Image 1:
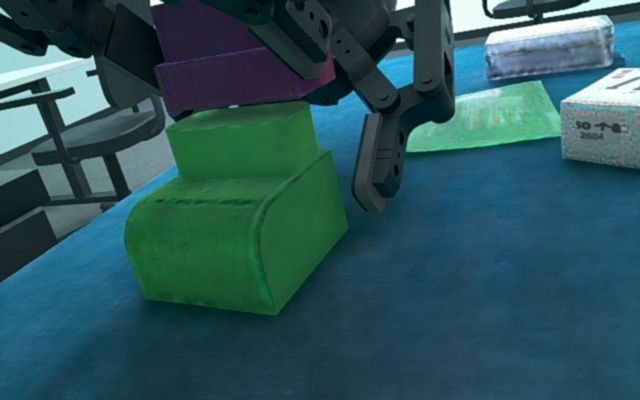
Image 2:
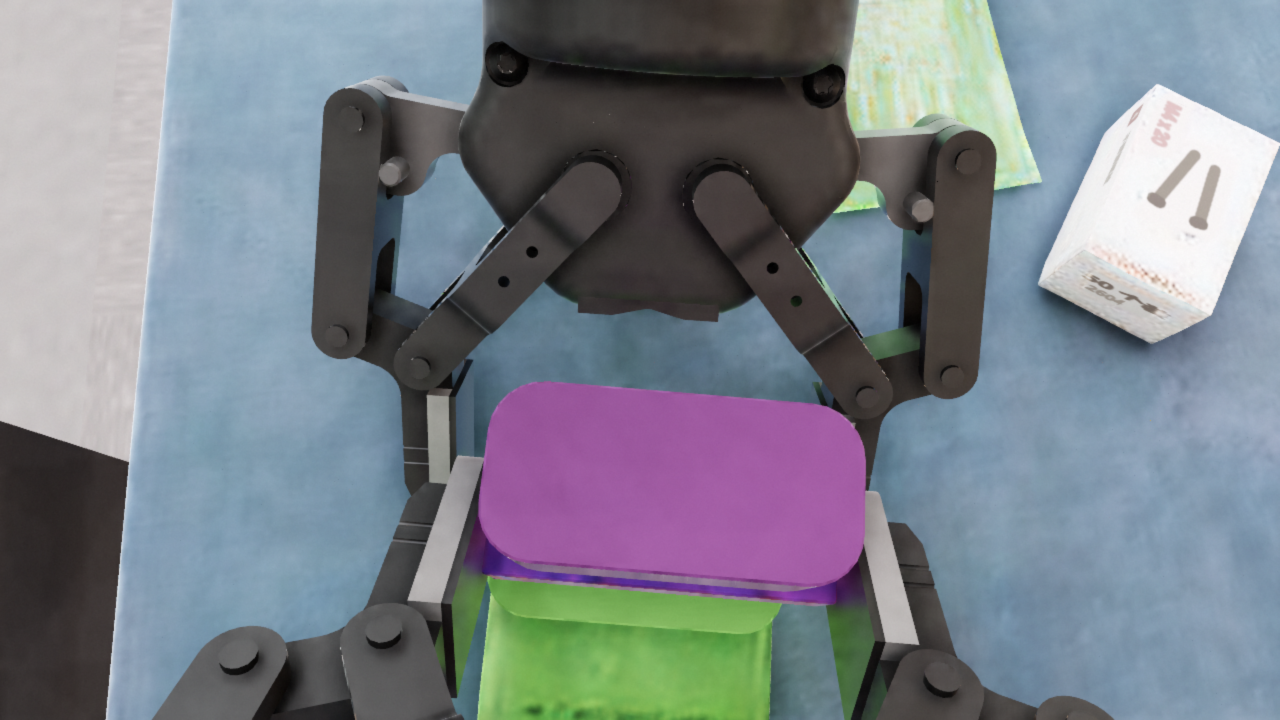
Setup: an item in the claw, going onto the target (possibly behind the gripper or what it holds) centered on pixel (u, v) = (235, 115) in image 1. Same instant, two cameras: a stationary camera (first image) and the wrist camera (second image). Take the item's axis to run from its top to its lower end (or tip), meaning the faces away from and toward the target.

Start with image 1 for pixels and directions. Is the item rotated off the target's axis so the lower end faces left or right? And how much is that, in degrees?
Right, 0.2°

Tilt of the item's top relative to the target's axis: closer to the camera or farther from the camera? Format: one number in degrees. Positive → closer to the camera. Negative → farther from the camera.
-0.2

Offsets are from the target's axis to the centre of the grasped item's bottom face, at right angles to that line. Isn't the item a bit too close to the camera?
No

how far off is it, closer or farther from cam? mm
farther, 4 mm
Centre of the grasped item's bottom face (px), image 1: (250, 96)
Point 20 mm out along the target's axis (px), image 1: (221, 66)
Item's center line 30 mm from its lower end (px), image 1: (230, 20)
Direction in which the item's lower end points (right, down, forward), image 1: [0.21, 0.90, 0.38]
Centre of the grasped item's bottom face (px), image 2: (660, 511)
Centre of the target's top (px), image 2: (639, 552)
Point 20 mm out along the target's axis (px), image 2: (641, 545)
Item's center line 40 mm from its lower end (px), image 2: (671, 483)
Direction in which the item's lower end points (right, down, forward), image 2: [-0.02, 0.27, 0.96]
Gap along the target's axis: 5 mm
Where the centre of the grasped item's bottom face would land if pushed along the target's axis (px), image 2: (659, 514)
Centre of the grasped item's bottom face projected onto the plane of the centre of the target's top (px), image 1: (253, 109)
